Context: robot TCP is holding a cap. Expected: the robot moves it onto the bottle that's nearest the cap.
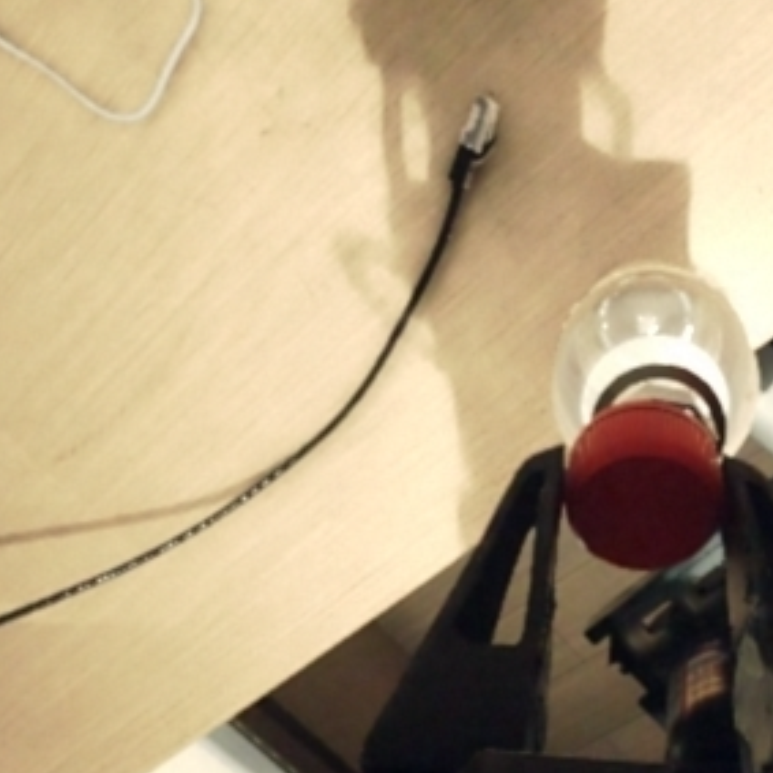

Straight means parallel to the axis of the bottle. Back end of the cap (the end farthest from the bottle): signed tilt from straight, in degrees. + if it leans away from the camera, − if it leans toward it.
11°
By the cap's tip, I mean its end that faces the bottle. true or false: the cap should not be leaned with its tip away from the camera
false
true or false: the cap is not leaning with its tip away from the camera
true
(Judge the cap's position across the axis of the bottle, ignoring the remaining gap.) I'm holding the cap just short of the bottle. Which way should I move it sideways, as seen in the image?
Right.
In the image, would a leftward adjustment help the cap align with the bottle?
No
